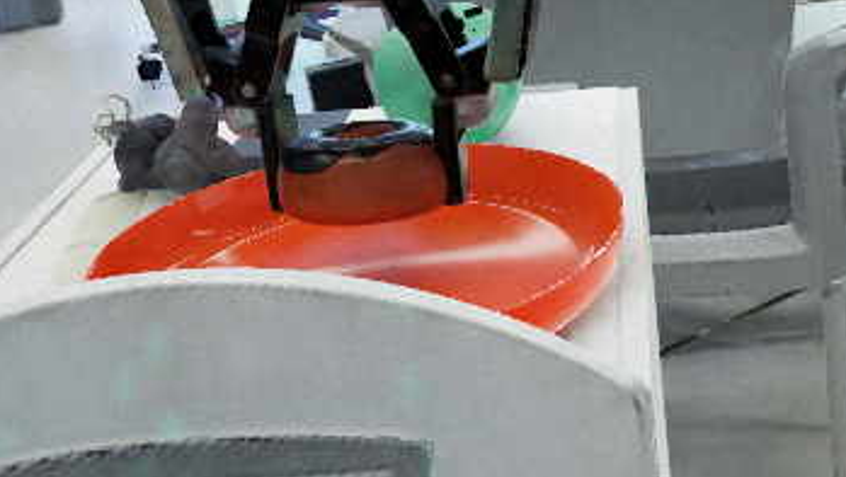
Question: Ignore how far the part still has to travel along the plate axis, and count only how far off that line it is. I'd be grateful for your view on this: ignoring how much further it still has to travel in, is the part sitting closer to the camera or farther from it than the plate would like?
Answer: farther
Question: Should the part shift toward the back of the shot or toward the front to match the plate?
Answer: Toward the front
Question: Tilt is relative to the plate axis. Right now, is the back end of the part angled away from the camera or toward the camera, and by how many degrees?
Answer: Away from the camera, 8.2 degrees
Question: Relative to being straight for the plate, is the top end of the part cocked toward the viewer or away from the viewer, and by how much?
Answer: Away from the viewer, 8.2°
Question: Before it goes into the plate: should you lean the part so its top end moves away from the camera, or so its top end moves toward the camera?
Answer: toward
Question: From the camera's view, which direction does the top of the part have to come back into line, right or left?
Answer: Left
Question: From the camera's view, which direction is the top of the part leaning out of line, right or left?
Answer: Right
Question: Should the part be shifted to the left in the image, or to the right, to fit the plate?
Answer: It should be shifted to the left.
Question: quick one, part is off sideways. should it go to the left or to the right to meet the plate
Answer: to the left
